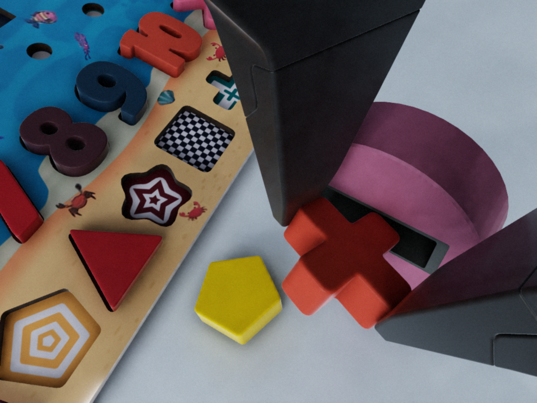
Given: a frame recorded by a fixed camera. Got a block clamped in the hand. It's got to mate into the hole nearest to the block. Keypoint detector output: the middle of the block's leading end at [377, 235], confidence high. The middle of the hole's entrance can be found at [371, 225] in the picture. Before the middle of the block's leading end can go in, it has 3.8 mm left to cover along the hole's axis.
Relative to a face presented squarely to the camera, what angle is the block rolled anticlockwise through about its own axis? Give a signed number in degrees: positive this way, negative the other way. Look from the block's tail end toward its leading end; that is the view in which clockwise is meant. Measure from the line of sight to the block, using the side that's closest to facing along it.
+8.6

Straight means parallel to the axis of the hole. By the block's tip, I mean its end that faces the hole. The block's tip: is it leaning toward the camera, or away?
away

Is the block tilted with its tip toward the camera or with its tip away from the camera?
It's tilted 21.0° with its tip away from the camera.

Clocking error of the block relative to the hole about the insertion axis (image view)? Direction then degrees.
CW 14.8 deg

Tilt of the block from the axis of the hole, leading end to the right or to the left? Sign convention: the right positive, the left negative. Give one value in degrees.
+12.4

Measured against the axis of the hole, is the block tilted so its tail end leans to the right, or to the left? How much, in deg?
Left, 12.4 degrees

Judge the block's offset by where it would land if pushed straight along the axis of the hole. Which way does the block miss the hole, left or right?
right

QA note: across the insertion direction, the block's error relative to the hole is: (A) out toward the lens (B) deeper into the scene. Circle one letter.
A

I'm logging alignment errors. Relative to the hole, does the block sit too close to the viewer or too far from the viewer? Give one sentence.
It sits too close to the viewer.

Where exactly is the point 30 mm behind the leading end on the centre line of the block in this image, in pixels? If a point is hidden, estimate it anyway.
[309, 284]

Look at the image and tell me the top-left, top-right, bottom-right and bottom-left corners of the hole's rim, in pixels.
[320, 183], [437, 242], [424, 268], [319, 212]

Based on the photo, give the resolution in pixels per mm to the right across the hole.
3.5

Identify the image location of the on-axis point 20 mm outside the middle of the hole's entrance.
[335, 276]

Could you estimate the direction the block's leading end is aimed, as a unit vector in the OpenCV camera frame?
[0.71, -0.32, 0.63]

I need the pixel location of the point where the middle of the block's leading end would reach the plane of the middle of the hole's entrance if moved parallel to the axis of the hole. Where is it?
[383, 226]

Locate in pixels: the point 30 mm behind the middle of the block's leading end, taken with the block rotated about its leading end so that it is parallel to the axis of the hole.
[318, 321]

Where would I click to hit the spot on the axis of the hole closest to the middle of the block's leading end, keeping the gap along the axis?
[364, 234]

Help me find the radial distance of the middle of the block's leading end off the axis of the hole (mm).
4.5 mm

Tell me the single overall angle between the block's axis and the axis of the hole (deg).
24.3 degrees
